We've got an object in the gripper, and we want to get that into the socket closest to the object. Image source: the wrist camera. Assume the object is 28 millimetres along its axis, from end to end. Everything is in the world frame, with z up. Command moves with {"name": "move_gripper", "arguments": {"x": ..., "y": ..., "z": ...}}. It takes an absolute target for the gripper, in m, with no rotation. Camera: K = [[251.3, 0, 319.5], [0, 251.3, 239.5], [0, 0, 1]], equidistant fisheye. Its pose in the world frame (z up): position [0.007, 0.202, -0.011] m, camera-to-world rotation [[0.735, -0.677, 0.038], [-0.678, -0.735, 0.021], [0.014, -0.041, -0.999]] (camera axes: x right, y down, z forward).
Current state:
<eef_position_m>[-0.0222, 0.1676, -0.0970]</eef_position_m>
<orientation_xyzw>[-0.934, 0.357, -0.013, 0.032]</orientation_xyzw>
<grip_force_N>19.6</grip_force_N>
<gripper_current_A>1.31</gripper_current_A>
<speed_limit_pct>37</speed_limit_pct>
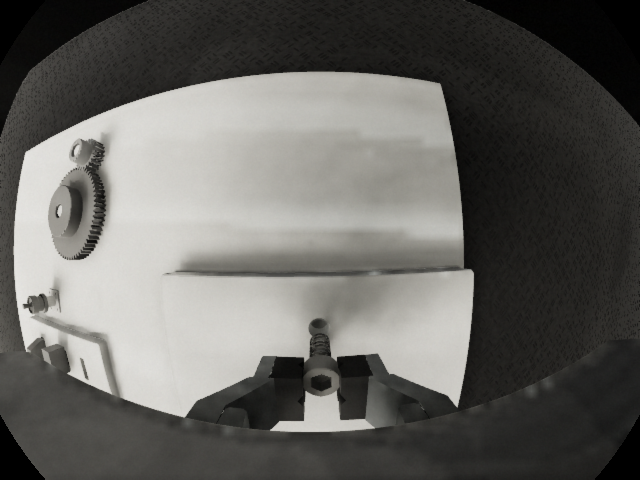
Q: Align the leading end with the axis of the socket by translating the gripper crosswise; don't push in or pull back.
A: {"name": "move_gripper", "arguments": {"x": -0.0189, "y": 0.1715, "z": -0.0970}}
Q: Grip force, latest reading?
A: 19.6 N
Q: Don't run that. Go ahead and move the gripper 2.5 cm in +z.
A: {"name": "move_gripper", "arguments": {"x": -0.0222, "y": 0.1676, "z": -0.0720}}
